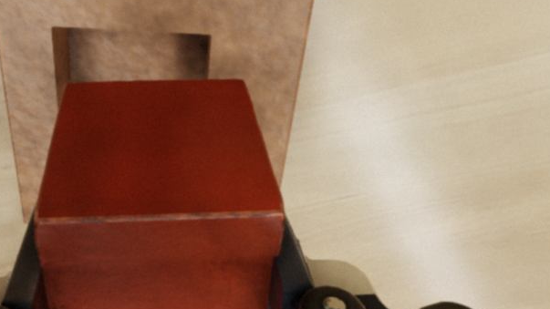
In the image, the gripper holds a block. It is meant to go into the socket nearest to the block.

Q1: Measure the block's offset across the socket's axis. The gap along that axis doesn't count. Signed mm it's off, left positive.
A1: -10.9 mm
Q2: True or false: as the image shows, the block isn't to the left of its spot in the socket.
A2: True
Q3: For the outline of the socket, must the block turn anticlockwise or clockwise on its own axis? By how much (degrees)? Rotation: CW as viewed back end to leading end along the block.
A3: clockwise, 2°
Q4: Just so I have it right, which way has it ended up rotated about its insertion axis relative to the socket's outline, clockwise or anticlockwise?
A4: Anticlockwise
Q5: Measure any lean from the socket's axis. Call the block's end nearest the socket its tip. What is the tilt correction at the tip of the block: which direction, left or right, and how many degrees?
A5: Right, 6°
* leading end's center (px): (156, 148)
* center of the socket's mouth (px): (131, 97)
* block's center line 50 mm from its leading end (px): (159, 295)
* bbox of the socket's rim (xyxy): [50, 25, 211, 159]
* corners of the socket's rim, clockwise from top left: (50, 25), (211, 34), (201, 159), (61, 151)
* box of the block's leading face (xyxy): [63, 77, 245, 211]
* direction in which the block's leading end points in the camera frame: [-0.06, -0.50, 0.87]
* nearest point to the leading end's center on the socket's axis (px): (120, 141)
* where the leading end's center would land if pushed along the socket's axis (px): (162, 103)
